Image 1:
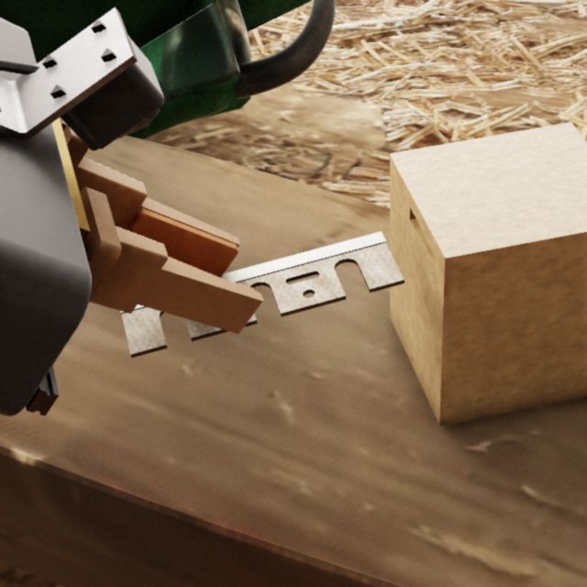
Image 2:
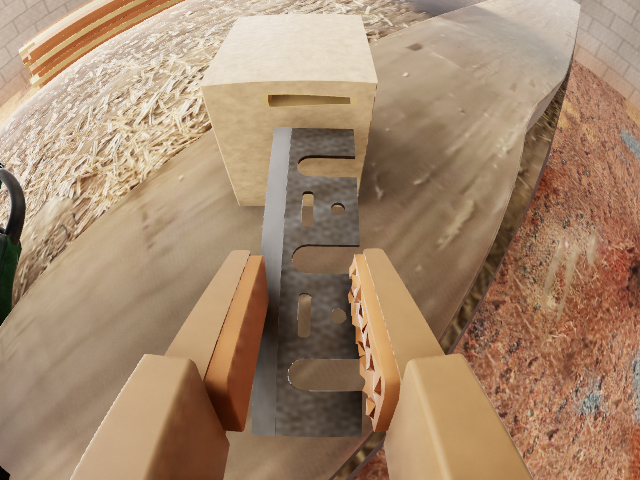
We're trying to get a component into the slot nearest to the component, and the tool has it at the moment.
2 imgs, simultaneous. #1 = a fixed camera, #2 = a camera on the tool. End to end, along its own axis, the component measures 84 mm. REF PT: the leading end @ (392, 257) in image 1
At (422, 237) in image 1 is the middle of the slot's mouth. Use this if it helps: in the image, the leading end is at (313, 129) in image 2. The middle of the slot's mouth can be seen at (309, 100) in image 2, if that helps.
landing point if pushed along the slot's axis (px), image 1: (424, 251)
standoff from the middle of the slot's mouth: 10.0 mm

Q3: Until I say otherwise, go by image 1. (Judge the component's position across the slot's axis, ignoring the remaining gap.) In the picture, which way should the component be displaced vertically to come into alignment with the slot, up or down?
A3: Up

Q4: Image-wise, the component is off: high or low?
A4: Low
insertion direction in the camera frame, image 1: [0.97, -0.18, 0.15]

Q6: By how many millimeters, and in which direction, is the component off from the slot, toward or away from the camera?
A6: 1.3 mm away from the camera

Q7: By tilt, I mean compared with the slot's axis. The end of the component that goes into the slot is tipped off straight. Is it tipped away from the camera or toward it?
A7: toward
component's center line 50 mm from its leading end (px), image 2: (308, 291)

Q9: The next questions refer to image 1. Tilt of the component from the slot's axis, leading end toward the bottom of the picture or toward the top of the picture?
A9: up

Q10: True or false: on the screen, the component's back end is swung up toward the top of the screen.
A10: False
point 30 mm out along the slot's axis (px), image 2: (304, 168)
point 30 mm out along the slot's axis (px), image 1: (327, 255)
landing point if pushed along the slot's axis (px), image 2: (314, 110)
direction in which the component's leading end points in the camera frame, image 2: [0.01, -0.92, 0.38]

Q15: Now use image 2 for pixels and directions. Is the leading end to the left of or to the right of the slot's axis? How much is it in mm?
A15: right, 1.9 mm
